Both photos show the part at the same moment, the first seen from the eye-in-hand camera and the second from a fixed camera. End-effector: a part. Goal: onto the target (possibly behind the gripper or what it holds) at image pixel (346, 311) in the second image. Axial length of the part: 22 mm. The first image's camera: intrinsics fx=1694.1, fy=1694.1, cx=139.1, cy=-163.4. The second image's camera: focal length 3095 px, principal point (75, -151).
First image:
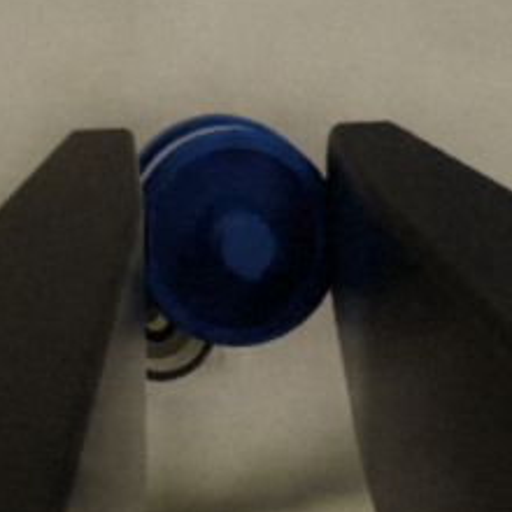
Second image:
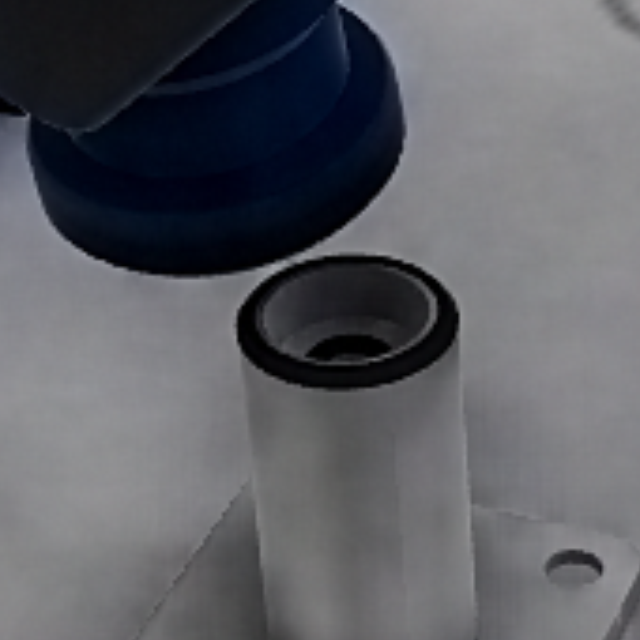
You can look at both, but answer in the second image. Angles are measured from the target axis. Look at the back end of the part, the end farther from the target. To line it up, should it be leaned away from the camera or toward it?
Away
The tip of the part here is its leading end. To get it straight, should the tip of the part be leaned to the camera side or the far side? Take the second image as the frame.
Lean it 7° to the camera side.
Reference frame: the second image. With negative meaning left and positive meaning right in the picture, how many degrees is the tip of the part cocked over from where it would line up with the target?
6°
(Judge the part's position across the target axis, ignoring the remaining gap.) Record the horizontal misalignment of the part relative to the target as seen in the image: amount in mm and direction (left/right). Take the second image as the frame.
4 mm left
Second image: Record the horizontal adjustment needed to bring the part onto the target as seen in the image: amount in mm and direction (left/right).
4 mm right
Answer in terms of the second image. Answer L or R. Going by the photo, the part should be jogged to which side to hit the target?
R
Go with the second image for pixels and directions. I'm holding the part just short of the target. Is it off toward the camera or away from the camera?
It's off away from the camera.
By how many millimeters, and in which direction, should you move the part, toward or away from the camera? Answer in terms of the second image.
7 mm toward the camera
